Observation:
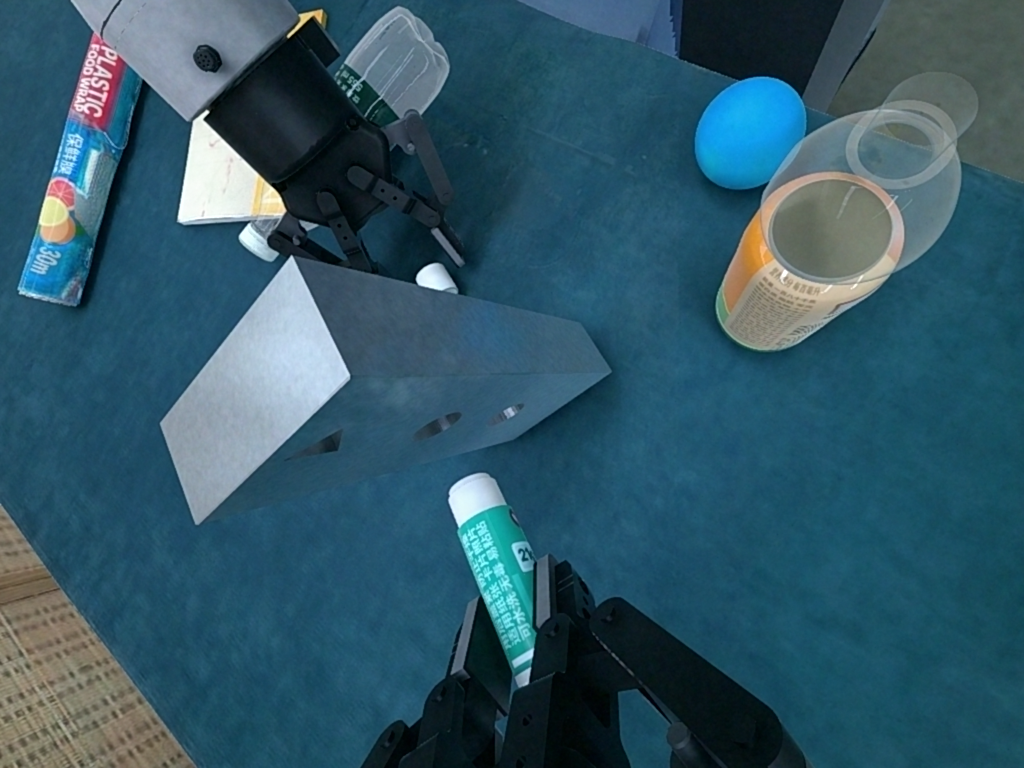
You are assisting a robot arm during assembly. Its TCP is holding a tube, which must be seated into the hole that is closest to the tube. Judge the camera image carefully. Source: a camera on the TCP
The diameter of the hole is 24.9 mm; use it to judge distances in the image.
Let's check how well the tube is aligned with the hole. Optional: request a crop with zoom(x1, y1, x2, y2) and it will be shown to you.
zoom(360, 350, 700, 690)
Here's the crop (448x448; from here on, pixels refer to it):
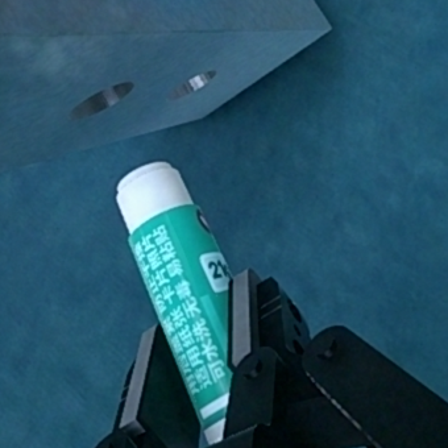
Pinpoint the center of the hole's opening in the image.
x=101, y=101
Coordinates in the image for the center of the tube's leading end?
x=144, y=178
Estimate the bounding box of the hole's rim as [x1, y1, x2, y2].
[67, 82, 134, 120]
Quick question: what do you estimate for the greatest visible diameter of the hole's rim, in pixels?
74
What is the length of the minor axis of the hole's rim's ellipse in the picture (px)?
18
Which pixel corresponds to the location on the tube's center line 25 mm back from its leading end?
x=175, y=248
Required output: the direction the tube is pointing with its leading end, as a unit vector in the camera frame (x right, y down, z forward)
[-0.42, -0.75, 0.52]
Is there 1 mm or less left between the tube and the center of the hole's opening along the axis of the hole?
No
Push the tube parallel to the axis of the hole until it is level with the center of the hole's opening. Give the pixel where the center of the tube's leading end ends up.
x=103, y=98
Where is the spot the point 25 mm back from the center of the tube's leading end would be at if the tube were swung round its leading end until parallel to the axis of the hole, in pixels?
x=181, y=248
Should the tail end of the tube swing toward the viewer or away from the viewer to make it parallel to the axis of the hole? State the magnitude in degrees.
16° away
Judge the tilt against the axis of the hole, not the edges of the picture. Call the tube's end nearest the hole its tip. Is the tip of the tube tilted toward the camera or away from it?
away
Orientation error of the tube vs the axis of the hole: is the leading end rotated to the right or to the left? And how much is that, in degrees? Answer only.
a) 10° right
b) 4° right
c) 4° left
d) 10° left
b
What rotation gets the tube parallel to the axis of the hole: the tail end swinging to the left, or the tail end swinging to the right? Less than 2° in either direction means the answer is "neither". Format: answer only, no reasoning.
Right
